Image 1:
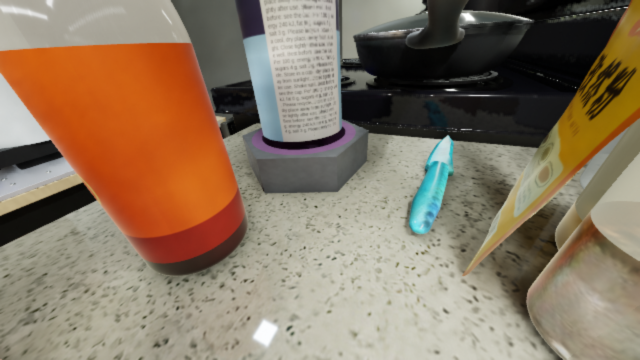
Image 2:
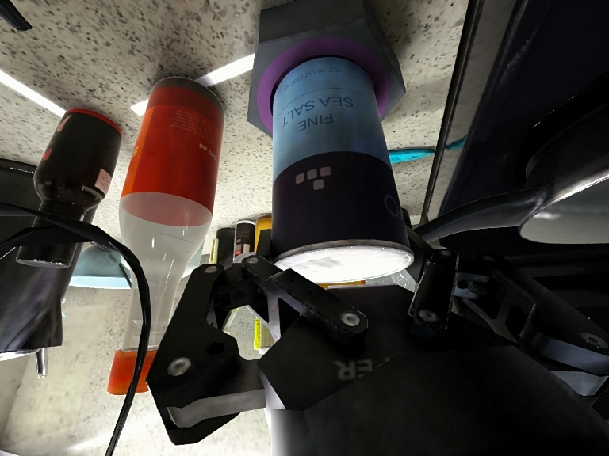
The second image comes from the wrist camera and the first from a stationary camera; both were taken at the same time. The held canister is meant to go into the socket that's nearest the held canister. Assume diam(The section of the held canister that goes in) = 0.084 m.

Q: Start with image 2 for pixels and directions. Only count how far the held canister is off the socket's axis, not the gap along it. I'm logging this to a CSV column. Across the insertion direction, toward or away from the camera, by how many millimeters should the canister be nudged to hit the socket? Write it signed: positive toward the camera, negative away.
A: -2.0
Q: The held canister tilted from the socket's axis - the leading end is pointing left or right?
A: left
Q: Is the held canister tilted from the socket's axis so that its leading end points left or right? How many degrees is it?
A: left, 2°
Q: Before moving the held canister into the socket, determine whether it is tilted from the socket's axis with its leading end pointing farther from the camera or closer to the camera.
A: farther
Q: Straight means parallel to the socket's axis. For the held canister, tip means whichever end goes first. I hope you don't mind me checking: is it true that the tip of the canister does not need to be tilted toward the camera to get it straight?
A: No
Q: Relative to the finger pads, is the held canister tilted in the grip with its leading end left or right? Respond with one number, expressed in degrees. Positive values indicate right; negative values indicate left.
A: 0
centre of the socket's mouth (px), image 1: (303, 132)
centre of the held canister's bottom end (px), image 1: (302, 128)
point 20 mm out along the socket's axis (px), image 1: (302, 113)
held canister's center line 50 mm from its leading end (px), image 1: (297, 77)
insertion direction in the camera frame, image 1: [0.06, 0.85, 0.53]
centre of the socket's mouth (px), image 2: (322, 107)
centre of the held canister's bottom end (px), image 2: (323, 109)
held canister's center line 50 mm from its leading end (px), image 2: (328, 156)
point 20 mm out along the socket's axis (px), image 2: (323, 125)
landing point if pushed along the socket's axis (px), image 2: (322, 105)
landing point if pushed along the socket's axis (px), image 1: (303, 132)
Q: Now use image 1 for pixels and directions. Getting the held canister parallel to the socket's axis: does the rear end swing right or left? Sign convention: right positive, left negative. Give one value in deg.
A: 0
